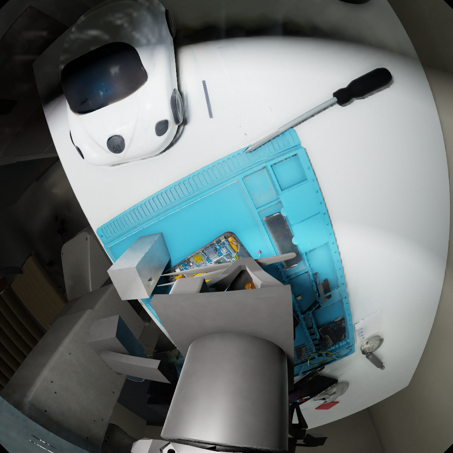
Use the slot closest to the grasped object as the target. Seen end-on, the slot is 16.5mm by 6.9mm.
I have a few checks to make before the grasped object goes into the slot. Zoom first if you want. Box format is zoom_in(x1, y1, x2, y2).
zoom_in(130, 240, 230, 340)
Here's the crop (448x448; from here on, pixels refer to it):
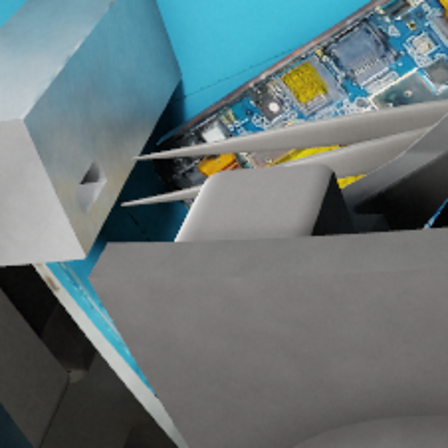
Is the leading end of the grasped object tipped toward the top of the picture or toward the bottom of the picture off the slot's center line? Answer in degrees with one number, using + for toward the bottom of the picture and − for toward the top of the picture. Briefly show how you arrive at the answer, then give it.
Leading end at x=126, y=181
50 mm back along its center line: x=342, y=146
If it were straight, that would be at x=341, y=149
The difference has a component of 2.7 px toward the top of the picture
At about 4.78 px/mm, that's 2.7 / 4.78 = 0.6 mm
Its tail end leans asin(0.6 / 50) = 1° that way, so its leading end points toward the bottom of the picture
=> 1
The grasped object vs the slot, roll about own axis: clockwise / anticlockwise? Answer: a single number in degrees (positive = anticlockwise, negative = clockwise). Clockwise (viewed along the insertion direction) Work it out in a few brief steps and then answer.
Across its leading end, its midline runs from x=121, y=205 to x=131, y=158
Matched to the slot, that would run from x=117, y=199 to x=134, y=165
So it's rolled about 17° anticlockwise
=> 17
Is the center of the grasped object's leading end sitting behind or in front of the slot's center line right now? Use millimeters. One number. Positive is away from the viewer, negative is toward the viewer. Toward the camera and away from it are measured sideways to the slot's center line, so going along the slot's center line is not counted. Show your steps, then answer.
Leading end at x=126, y=181, slot at x=91, y=186
Gap along the axis ≈ 11.4 mm
Pushed straight in, it lands at x=82, y=187
Its miss has a component of 9.3 px toward the viewer
Scale that way ≈ 2.04 px/mm
Offset = 9.3 / 2.04 = 4.6 mm
=> -4.6
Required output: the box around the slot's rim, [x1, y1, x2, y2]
[75, 158, 105, 215]
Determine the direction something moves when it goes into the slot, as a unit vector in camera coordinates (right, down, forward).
[-0.98, 0.20, 0.10]
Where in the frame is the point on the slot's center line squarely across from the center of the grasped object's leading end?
x=134, y=180
